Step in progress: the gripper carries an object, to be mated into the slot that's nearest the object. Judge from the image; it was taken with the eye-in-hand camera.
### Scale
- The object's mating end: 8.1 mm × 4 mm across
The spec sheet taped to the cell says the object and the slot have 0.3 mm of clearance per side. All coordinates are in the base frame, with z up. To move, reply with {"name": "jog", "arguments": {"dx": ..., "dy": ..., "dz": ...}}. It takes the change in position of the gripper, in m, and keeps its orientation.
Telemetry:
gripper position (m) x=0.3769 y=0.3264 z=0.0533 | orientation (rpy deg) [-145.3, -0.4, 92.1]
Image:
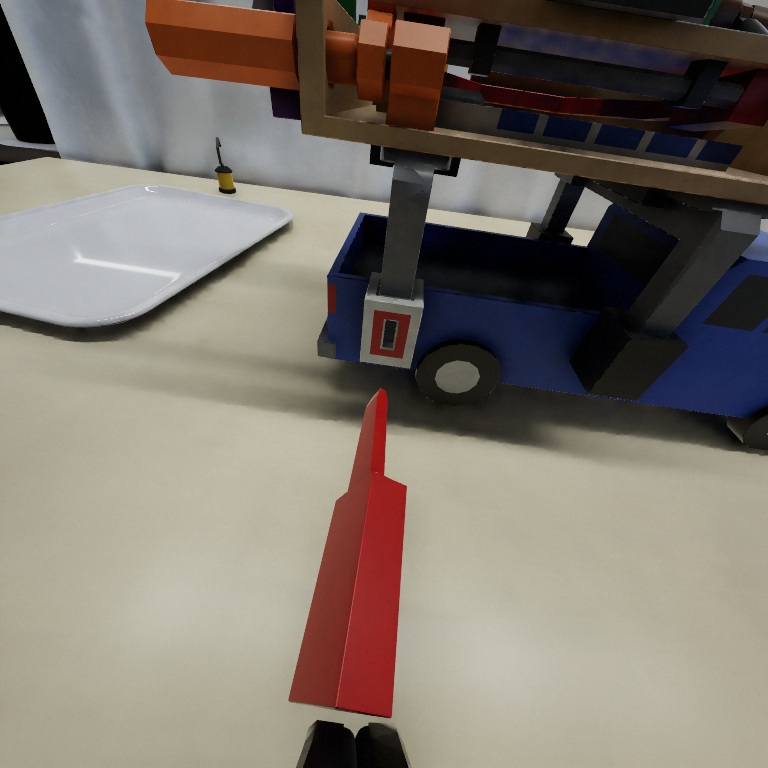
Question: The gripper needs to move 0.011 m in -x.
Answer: {"name": "jog", "arguments": {"dx": -0.0110, "dy": 0.0000, "dz": 0.0000}}
